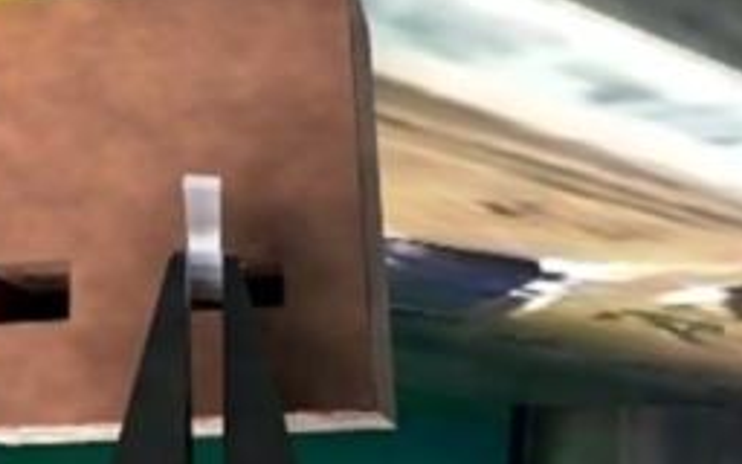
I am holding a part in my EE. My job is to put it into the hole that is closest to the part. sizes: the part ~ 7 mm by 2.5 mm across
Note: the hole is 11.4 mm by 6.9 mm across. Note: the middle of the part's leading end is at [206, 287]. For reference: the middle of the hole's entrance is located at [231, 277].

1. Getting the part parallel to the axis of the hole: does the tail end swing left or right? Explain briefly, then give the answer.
Leading end at [206, 287]
20 mm back along its center line: [203, 222]
If it were straight, that would be at [150, 244]
The difference has a component of 50.0 px right
At about 10.92 px/mm, that's 50.0 / 10.92 = 4.6 mm
Its tail end leans asin(4.6 / 20) = 13° that way, so its leading end points left
So: Left

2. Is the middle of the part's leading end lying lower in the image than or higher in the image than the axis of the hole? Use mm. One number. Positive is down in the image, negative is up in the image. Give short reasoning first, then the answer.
Leading end at [206, 287], hole at [231, 277]
Gap along the axis ≈ 4.4 mm
Pushed straight in, it lands at [216, 295]
Its miss has a component of 17.5 px down in the image
Scale that way ≈ 9.24 px/mm
Offset = 17.5 / 9.24 = 1.9 mm
So: 1.9

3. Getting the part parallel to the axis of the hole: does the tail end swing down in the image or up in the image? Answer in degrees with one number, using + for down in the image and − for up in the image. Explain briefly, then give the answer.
Leading end at [206, 287]
20 mm back along its center line: [203, 222]
If it were straight, that would be at [150, 244]
The difference has a component of 20.7 px up in the image
At about 11.06 px/mm, that's 20.7 / 11.06 = 1.9 mm
Its tail end leans asin(1.9 / 20) = 5° that way, so its leading end points down in the image
So: 5

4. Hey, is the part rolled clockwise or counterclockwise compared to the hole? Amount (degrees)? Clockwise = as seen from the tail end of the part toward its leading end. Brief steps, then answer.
Across its leading end, its midline runs from [172, 285] to [239, 289]
Matched to the hole, that would run from [172, 288] to [240, 287]
So it's rolled about 5° clockwise
So: 5 degrees clockwise

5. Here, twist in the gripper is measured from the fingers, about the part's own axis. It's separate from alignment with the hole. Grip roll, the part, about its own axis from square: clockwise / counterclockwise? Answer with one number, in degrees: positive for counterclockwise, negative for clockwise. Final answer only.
-5
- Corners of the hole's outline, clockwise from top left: [180, 250], [281, 242], [284, 305], [180, 312]
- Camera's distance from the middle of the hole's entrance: 12.8 cm
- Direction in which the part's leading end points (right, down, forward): [-0.01, 0.43, 0.90]
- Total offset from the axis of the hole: 2.5 mm
